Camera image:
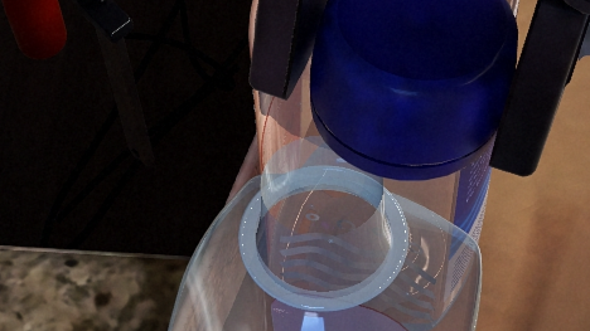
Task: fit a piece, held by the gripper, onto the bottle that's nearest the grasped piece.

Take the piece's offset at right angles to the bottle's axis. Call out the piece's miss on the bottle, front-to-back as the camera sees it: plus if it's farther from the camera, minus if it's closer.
-6.5 mm
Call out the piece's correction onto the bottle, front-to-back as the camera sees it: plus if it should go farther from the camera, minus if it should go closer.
+6.5 mm
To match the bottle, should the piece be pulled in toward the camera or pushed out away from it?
Pushed out
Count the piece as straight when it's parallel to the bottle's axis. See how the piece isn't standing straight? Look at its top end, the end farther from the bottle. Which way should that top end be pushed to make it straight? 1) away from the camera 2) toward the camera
2
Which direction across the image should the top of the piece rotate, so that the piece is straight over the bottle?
Left
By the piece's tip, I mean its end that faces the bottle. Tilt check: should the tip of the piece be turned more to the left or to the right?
right
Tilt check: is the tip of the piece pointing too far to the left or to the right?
left
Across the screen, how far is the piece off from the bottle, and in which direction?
13.6 mm to the right
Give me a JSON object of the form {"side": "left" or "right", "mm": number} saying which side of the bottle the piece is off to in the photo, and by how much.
{"side": "right", "mm": 13.6}
